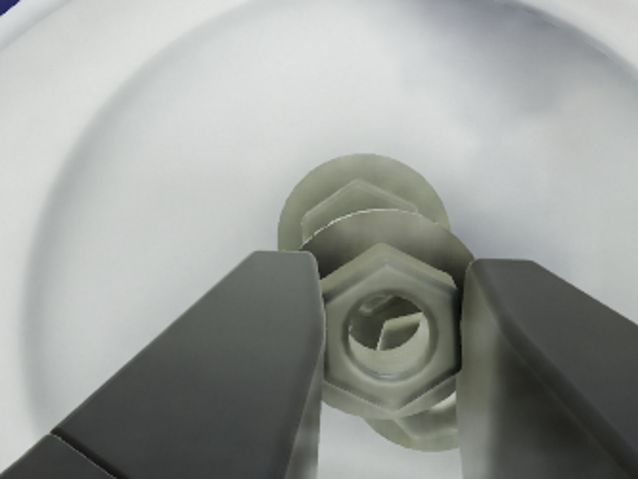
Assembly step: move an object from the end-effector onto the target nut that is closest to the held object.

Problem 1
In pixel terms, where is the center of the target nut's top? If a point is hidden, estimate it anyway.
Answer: (362, 248)
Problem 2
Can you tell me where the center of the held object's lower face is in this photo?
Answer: (382, 312)
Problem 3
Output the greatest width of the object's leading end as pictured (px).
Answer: 215
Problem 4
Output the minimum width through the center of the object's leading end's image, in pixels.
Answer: 206
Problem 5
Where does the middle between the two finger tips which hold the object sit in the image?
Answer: (367, 335)
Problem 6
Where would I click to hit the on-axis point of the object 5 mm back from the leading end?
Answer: (389, 334)
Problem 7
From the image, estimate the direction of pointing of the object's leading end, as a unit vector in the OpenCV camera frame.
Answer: [0.00, -0.15, 0.99]
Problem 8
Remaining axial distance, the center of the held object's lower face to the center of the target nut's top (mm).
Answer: Unclear when looking along the axis: roughly 19 to 33 mm. A side view would settle it.
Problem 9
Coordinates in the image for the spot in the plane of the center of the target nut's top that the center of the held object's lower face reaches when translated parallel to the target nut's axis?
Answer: (388, 263)
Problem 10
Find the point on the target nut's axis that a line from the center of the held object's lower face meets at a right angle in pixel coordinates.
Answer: (352, 294)
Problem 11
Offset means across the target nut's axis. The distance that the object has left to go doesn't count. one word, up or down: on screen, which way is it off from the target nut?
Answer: down
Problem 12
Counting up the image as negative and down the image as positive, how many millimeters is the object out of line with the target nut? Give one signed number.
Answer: +1 mm
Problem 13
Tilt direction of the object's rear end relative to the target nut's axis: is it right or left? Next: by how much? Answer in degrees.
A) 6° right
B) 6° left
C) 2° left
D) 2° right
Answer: A
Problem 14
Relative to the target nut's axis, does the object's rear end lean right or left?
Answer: right
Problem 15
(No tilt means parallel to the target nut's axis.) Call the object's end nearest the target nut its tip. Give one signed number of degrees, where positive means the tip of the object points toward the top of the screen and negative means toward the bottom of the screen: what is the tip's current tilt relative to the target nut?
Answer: 6
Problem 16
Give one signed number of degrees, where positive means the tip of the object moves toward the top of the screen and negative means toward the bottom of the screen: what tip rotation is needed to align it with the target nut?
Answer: -6
